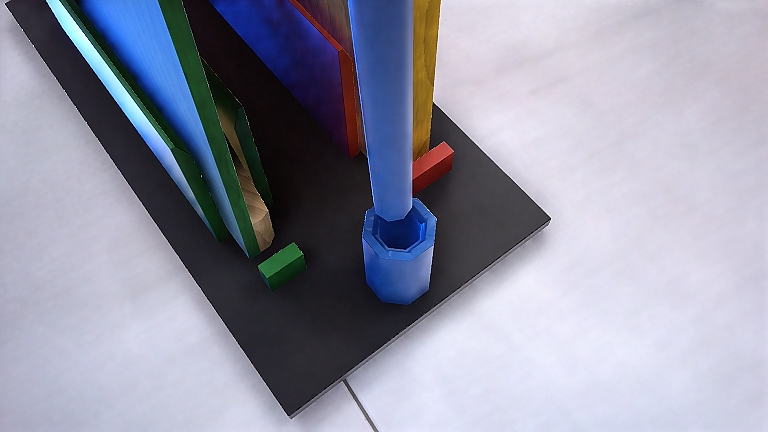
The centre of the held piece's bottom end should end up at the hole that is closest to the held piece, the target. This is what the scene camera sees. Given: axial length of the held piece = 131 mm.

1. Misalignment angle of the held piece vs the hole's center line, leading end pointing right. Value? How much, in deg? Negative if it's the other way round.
1
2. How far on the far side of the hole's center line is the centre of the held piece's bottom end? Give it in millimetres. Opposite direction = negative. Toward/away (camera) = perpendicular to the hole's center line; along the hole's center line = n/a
3
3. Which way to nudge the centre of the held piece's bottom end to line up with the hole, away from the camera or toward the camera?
toward
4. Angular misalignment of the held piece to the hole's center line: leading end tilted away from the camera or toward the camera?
away
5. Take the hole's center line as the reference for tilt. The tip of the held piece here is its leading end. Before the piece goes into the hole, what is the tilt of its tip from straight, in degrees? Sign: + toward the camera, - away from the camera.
-6°
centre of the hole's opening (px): [399, 227]
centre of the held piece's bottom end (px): [392, 208]
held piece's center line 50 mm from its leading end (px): [386, 101]
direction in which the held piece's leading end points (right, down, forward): [0.04, 0.37, 0.93]
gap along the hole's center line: 4 mm
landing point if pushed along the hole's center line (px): [392, 215]
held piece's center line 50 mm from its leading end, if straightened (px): [392, 76]
